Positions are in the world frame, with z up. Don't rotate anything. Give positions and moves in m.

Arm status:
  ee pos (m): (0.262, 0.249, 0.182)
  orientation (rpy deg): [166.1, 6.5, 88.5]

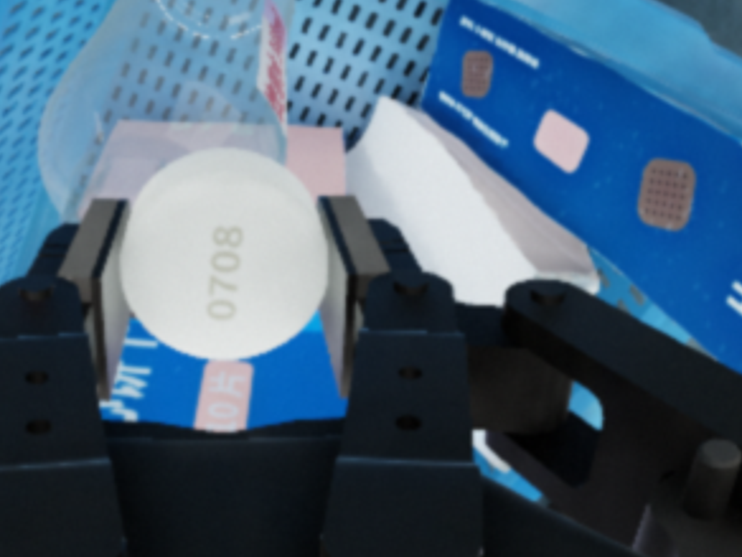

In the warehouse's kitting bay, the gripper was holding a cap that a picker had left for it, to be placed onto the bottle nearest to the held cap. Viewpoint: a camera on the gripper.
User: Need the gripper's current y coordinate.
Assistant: 0.249
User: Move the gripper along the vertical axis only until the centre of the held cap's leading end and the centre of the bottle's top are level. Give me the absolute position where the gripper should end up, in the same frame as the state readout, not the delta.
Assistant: (0.262, 0.249, 0.177)
